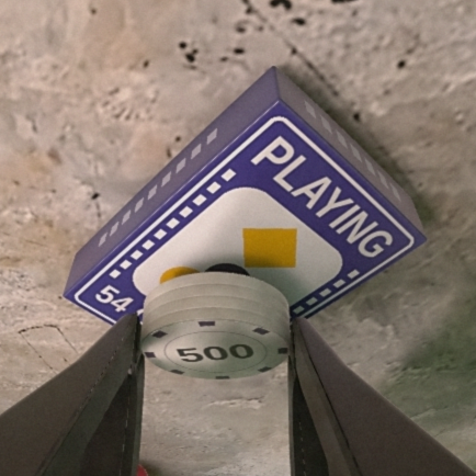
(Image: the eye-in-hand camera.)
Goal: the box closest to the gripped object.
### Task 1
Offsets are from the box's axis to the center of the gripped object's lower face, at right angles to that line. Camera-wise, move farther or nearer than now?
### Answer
Nearer
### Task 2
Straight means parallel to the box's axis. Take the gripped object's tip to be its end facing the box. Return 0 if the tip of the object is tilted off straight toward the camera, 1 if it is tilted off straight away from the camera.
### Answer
0
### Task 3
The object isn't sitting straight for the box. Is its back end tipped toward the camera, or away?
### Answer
Away
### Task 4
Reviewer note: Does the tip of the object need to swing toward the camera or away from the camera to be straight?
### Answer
The tip needs to swing 13° away from the camera.
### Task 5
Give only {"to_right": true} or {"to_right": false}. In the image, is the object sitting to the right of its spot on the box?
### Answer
{"to_right": false}
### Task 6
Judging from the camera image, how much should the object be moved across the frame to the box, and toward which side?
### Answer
5 mm toward the right
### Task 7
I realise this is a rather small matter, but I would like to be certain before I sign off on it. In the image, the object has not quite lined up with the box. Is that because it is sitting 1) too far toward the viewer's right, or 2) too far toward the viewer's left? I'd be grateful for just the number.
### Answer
2
